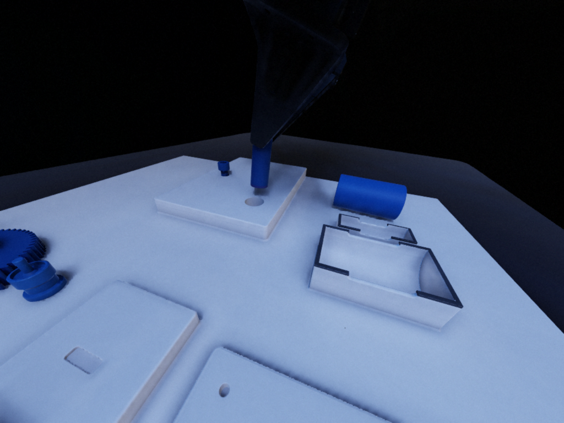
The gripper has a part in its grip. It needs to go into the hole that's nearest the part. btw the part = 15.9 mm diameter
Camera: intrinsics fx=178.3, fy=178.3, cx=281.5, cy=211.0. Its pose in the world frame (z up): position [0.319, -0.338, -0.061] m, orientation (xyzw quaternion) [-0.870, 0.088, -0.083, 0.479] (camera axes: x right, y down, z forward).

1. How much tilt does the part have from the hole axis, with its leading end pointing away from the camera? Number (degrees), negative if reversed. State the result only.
-7

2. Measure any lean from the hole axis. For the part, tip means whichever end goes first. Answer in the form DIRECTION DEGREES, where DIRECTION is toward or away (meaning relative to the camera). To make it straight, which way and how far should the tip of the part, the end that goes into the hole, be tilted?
away 7

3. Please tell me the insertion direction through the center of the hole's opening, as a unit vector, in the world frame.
[0.00, 0.00, -1.00]

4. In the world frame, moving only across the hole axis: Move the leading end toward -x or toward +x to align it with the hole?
-x

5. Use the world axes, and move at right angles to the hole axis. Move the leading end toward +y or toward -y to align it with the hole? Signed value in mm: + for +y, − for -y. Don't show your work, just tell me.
-9.4
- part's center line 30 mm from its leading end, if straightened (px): (258, 152)
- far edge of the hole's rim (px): (254, 197)

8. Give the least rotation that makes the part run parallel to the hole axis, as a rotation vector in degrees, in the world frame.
[6, -5, 0]
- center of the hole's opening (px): (254, 201)
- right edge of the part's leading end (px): (267, 186)
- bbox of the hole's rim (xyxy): [244, 197, 263, 206]
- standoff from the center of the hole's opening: 10.7 mm

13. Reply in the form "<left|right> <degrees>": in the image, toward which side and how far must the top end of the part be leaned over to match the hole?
left 5

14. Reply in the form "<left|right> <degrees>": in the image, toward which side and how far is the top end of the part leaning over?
right 5

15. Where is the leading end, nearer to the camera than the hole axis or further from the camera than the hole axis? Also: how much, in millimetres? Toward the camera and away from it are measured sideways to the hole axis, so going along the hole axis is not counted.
further, 9.9 mm

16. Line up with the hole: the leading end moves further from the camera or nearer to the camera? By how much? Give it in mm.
nearer, 9.9 mm
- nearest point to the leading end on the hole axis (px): (254, 190)
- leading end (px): (259, 185)
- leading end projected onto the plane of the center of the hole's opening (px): (259, 196)
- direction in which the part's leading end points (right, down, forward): [-0.13, 0.90, 0.41]
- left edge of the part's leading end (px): (250, 185)
